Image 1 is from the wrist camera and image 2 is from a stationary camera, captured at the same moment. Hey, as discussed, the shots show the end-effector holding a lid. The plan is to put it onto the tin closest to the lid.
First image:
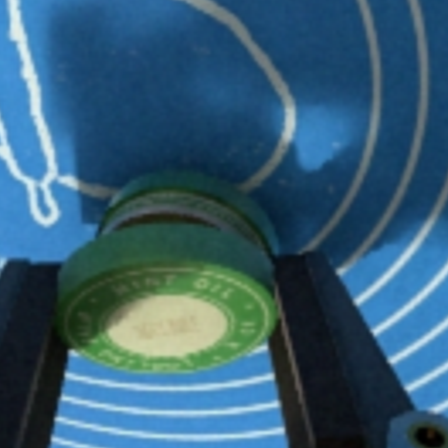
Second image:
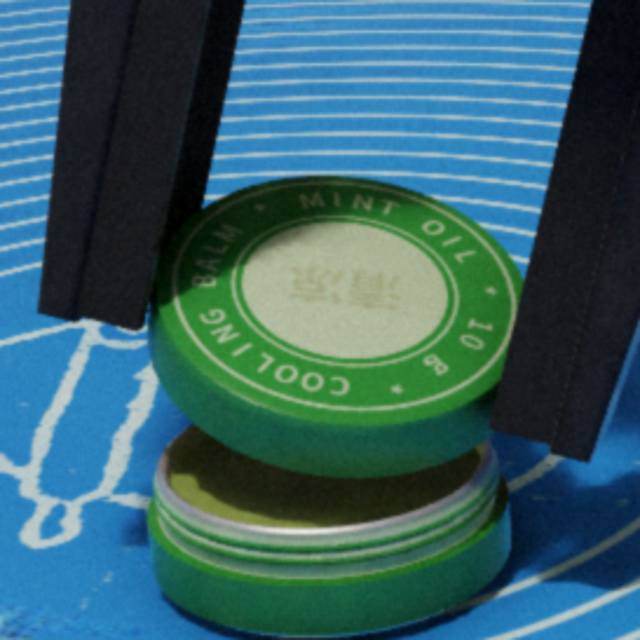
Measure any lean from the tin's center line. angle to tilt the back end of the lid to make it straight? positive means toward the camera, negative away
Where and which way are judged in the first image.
+13°

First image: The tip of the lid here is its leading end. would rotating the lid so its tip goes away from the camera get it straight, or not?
yes

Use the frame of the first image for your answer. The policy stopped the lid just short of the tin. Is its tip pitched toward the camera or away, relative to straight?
Its tip is pitched toward the camera.

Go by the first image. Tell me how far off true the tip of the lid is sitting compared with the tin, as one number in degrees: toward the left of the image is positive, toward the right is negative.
17°

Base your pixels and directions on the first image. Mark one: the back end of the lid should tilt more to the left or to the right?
left

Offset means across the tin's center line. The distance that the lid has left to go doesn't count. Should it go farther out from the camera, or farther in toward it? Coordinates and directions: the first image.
Farther out from the camera, 8 mm.

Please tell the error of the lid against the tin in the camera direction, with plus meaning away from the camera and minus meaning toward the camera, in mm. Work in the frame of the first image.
-8 mm

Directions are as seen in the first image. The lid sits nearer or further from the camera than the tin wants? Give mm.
Nearer, 8 mm.
